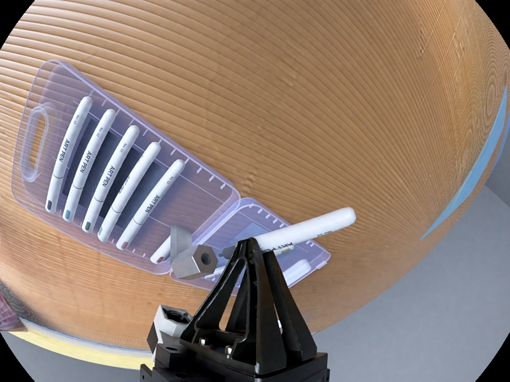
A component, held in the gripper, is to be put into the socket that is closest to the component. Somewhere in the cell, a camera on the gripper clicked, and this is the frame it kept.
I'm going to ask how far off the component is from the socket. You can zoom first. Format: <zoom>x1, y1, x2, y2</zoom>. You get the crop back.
<zoom>160, 200, 260, 300</zoom>
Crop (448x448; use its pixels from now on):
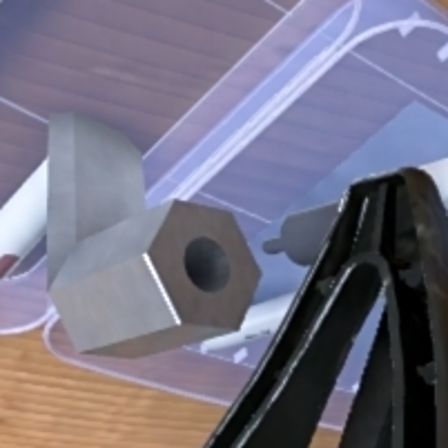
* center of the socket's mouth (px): (207,264)
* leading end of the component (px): (264,248)
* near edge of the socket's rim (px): (186,272)
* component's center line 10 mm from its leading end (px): (303,239)
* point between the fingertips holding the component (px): (428,192)
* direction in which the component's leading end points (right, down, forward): [-0.76, 0.36, 0.55]
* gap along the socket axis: 13 mm
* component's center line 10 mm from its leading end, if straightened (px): (304,233)
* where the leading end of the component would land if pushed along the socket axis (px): (216,265)
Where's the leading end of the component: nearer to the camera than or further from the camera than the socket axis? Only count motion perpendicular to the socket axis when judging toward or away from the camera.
further
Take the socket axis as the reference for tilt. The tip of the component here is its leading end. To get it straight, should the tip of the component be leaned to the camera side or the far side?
Lean it 4° to the camera side.
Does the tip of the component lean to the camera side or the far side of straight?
It leans to the far side, by 4°.
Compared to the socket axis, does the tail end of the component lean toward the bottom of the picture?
yes
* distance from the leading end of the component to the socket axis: 2 mm
